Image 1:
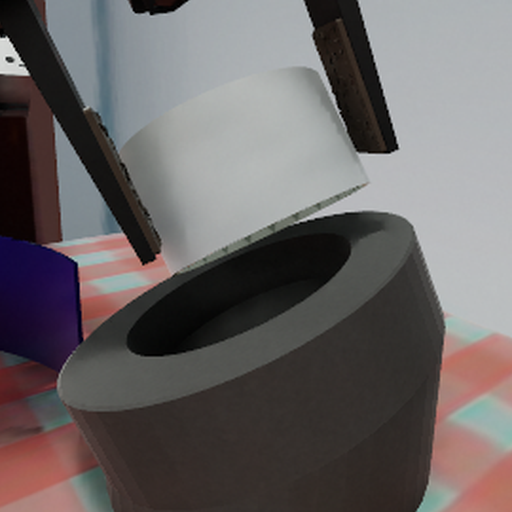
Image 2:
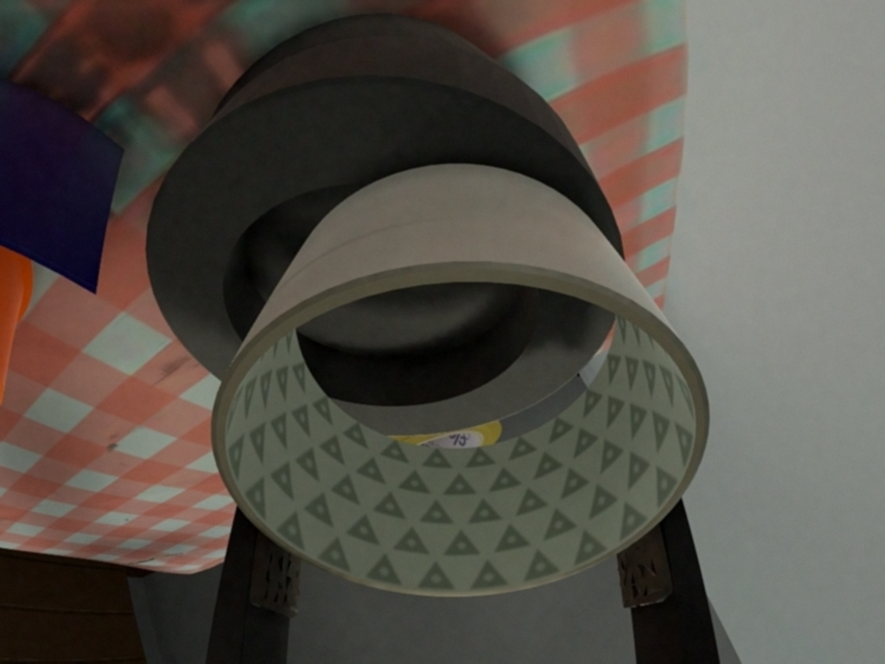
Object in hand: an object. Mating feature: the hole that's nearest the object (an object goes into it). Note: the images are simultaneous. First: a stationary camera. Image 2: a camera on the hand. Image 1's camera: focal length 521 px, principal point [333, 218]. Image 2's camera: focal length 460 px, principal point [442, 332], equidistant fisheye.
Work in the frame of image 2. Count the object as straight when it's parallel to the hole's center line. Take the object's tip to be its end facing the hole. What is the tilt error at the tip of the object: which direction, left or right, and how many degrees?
Right, 1.6°
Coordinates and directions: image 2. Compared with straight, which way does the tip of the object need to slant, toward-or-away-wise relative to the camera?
Toward the camera
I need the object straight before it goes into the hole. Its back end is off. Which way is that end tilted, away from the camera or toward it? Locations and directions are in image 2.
Toward the camera.
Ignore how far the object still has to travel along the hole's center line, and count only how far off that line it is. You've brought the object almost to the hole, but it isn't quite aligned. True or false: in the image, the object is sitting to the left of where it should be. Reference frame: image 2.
False
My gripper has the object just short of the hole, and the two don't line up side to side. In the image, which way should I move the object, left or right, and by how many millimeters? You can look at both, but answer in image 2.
Left, 19.3 mm
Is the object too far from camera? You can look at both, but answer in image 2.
No
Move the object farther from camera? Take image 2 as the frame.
Yes
